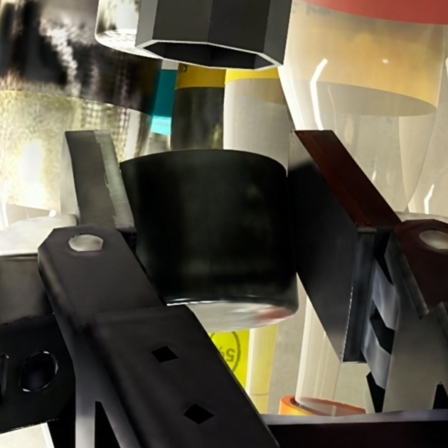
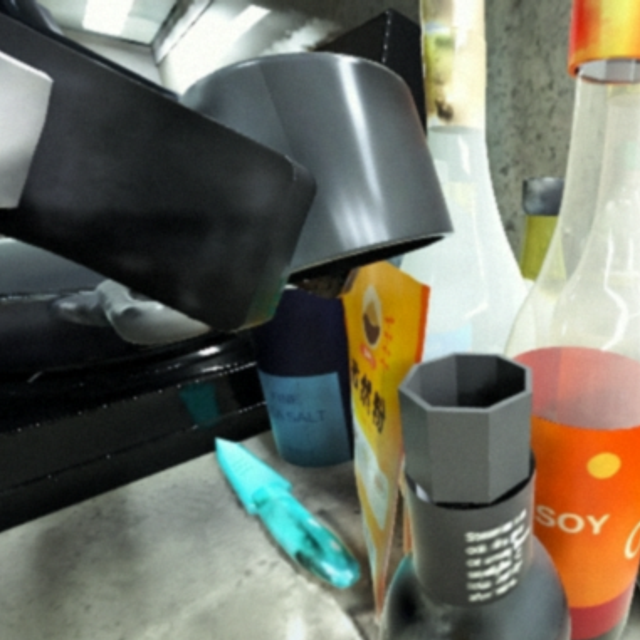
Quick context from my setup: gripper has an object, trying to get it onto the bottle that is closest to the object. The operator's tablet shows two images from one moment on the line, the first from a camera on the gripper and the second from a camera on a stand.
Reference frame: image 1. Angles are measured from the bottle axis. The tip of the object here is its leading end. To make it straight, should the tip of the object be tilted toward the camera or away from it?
The tip should be tilted 14° toward the camera.
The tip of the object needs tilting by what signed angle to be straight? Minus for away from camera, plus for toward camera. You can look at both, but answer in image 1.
+14°
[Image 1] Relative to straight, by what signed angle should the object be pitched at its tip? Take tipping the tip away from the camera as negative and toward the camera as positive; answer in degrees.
+14°
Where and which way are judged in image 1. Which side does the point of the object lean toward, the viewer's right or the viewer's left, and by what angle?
The viewer's left, 12°
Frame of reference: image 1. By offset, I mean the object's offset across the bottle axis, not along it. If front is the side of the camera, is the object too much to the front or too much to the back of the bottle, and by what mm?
Too much to the front, 18.1 mm.
